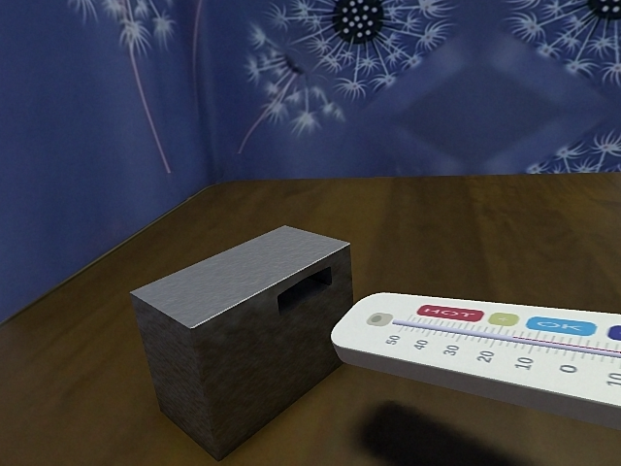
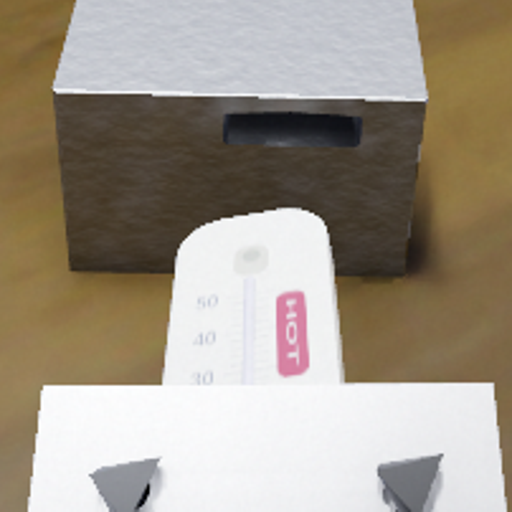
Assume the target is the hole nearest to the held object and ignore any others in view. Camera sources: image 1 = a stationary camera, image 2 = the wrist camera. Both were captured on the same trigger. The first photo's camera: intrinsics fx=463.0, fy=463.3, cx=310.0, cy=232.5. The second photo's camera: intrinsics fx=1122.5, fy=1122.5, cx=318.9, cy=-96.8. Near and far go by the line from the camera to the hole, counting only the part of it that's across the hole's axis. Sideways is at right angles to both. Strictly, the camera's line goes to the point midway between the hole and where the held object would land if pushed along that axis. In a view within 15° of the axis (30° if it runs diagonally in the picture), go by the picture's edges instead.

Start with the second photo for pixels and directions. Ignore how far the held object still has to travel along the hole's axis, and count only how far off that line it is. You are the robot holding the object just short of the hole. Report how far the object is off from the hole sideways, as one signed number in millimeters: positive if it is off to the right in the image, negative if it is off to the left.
-7.8 mm
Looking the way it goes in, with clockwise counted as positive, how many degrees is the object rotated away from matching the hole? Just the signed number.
-12
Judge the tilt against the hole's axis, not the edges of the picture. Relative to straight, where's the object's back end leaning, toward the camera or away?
It's leaning toward the camera.
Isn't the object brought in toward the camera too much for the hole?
No
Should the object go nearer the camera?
Yes
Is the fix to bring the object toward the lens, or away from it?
Toward the lens, 1.7 mm.
